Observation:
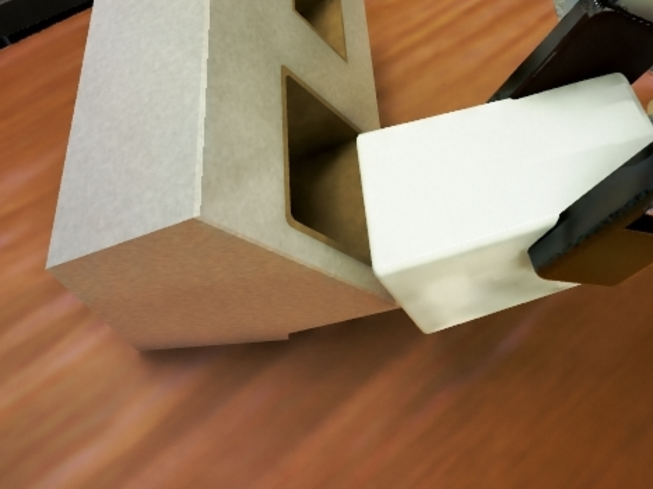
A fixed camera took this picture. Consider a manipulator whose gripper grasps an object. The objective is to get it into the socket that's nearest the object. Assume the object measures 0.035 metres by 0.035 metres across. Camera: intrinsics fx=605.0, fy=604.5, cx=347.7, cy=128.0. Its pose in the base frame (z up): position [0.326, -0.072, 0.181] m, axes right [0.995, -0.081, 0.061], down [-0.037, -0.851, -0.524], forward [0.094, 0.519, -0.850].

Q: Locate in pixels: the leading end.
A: (389, 236)
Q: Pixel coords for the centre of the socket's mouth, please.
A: (331, 170)
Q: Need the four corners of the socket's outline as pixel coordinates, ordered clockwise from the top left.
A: (285, 72), (361, 135), (375, 262), (290, 218)
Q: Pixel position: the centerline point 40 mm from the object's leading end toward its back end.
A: (567, 185)
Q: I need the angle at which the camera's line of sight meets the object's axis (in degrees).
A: 77.6°
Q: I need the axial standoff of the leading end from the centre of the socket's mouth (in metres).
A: 0.0093 m
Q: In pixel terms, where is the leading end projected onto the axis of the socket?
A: (366, 158)
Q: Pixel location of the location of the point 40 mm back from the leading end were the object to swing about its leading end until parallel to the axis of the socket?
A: (566, 185)
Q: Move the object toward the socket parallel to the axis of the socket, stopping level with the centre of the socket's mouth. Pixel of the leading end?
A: (353, 246)
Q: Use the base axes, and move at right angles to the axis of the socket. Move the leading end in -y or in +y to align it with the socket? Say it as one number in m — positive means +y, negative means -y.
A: 0.0168
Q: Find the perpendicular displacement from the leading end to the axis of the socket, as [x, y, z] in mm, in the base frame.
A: [-4.2, 16.8, 6.3]
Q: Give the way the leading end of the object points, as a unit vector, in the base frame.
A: [-0.91, -0.07, -0.41]
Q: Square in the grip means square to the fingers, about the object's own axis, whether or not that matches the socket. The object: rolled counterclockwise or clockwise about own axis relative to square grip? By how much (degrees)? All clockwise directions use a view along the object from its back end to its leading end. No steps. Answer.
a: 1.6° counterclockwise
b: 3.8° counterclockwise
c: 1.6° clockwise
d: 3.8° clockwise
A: c
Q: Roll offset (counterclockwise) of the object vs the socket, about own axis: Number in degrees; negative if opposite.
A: -8.3
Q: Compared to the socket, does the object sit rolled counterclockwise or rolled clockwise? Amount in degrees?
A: Clockwise, 8.3°
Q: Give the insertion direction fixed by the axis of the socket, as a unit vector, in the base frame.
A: [-0.83, 0.00, -0.56]
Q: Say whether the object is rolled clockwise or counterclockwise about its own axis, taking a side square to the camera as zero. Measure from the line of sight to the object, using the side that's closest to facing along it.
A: Clockwise
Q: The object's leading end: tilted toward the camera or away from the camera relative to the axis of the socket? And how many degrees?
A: Toward, 10.3°
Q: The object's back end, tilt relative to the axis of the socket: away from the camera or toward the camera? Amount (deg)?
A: Away, 10.3°
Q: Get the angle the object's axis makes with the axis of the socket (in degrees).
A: 10.3°
